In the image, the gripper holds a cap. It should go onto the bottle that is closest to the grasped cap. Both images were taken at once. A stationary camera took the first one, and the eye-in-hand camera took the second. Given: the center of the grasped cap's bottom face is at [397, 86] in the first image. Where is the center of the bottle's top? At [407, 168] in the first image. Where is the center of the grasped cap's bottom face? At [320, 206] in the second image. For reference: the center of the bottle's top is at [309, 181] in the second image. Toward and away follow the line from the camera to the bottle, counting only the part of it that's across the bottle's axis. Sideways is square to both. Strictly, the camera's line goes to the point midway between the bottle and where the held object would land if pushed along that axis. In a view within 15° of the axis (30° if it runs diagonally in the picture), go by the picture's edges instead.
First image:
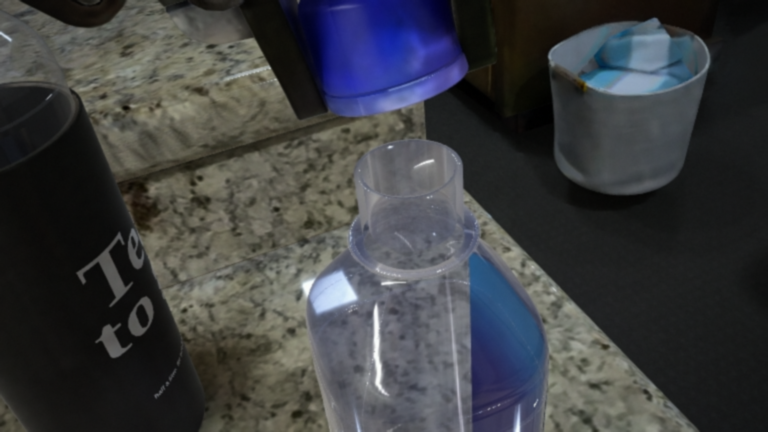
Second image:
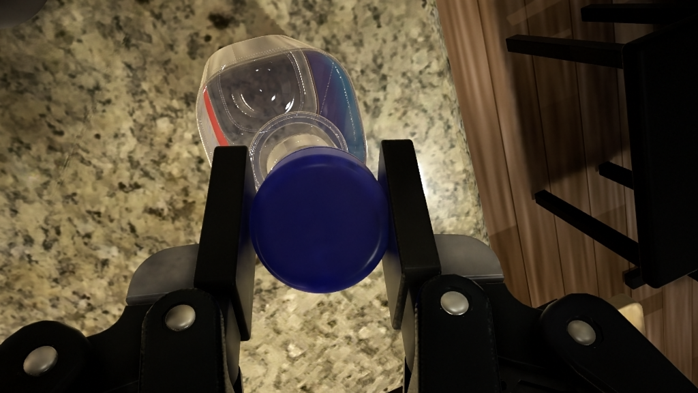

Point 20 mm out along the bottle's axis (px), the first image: [401, 90]
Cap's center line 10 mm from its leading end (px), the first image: [384, 41]
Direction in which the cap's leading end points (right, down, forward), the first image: [0.28, 0.85, 0.44]
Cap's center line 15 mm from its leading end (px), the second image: [321, 219]
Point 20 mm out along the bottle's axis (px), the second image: [322, 206]
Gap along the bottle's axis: 20.8 mm
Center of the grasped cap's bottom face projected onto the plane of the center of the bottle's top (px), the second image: [307, 180]
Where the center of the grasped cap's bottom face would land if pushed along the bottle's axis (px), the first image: [405, 167]
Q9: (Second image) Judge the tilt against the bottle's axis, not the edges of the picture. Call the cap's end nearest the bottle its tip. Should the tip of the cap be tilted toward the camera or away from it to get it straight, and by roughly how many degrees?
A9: Toward the camera, 15°
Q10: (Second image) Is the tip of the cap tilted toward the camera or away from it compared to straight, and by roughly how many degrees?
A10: Away from the camera, 15°
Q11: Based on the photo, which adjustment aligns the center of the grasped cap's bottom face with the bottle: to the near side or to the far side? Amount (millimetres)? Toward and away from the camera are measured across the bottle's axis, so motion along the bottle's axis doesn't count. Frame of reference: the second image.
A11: Far side, 0.5 mm
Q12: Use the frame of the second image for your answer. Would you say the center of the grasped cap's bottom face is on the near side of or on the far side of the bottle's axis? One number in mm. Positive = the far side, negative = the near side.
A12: -0.5
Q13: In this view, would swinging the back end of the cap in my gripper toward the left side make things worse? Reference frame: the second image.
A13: Yes
